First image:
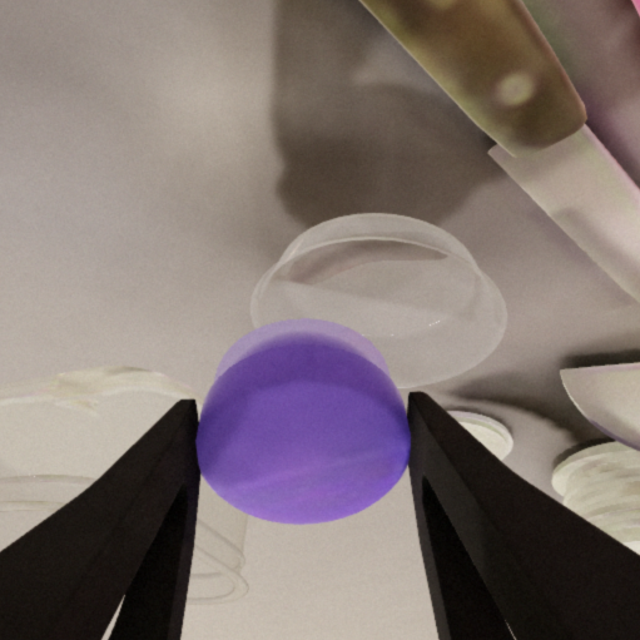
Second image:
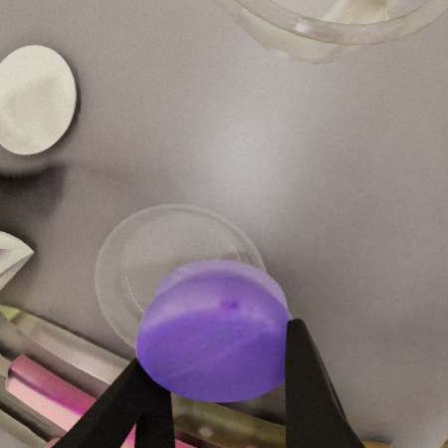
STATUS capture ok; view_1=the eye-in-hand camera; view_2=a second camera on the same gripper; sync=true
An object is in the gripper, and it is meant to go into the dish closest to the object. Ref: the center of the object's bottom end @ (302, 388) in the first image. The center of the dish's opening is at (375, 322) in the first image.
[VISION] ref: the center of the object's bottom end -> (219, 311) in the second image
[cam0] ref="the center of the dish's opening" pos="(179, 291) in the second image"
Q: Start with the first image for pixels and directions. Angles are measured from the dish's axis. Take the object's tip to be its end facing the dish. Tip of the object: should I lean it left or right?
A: Right.
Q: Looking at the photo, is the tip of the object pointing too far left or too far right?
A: It's pointing too far left.
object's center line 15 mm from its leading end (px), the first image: (303, 444)
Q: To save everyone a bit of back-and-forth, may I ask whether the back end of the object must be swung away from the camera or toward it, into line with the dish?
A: Away
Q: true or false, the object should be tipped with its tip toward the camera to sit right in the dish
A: true
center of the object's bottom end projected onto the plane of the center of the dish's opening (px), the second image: (223, 283)
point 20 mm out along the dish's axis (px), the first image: (372, 399)
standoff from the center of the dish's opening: 20.3 mm
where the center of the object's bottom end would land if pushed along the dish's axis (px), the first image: (311, 311)
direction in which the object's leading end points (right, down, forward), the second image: [0.04, -0.46, 0.89]
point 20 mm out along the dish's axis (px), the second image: (167, 319)
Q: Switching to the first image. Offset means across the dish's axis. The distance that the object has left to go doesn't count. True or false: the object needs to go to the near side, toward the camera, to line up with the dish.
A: False
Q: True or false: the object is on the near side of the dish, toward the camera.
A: True
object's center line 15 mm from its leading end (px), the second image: (216, 352)
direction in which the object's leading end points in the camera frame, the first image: [-0.02, -0.47, 0.88]
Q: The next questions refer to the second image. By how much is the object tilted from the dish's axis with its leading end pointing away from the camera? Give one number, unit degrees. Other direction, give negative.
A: -18
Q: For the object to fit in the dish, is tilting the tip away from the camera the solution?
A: Yes
